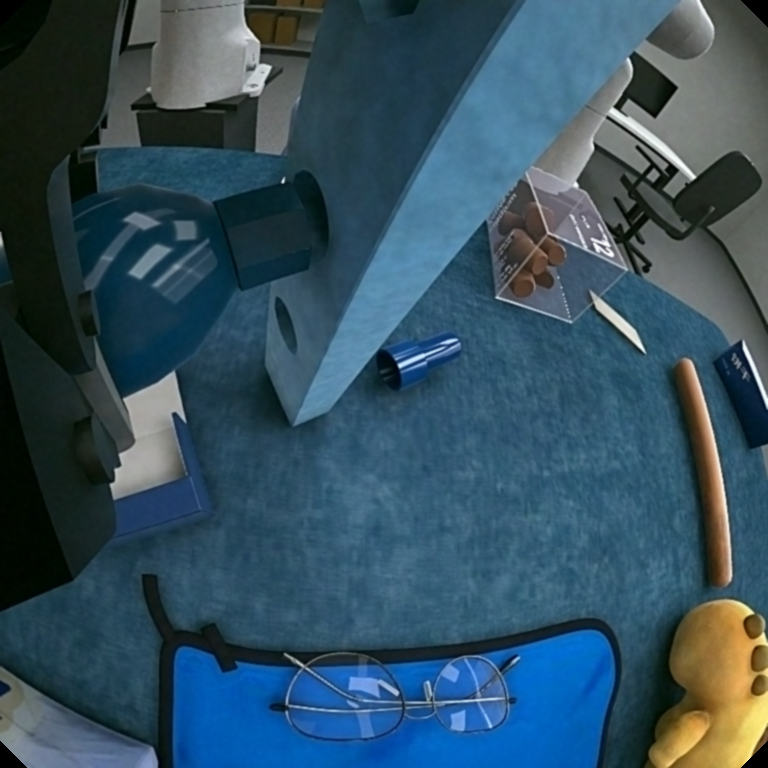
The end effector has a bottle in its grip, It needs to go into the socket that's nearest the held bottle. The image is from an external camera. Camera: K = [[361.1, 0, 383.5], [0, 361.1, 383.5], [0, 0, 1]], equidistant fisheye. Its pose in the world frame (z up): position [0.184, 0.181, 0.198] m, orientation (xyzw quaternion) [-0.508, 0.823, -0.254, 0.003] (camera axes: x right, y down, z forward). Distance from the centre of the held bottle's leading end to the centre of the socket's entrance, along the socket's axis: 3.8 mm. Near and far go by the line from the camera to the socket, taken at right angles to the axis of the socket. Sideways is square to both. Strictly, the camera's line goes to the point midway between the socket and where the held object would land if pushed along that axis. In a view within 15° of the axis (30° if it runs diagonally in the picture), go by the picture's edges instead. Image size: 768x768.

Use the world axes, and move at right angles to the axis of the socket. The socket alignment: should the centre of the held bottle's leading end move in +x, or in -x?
+x

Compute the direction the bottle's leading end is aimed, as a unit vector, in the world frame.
[0.00, -1.00, 0.08]

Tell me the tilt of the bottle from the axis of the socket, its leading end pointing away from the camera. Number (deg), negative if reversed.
-3

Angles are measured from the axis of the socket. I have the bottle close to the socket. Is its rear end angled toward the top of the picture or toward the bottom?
Bottom

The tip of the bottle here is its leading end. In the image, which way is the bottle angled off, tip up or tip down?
Tip up

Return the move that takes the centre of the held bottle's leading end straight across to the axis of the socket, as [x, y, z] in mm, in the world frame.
[2.0, 0.0, -0.3]

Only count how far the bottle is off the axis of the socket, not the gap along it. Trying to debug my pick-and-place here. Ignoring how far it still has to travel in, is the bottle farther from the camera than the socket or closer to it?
Closer

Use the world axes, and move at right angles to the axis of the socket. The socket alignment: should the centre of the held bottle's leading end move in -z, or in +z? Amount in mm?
0 mm
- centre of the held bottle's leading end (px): (295, 224)
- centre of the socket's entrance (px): (307, 217)
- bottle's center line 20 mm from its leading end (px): (208, 252)
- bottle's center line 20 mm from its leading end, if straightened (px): (207, 247)
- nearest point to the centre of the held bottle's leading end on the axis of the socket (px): (292, 220)
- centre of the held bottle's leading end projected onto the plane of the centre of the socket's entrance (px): (311, 221)
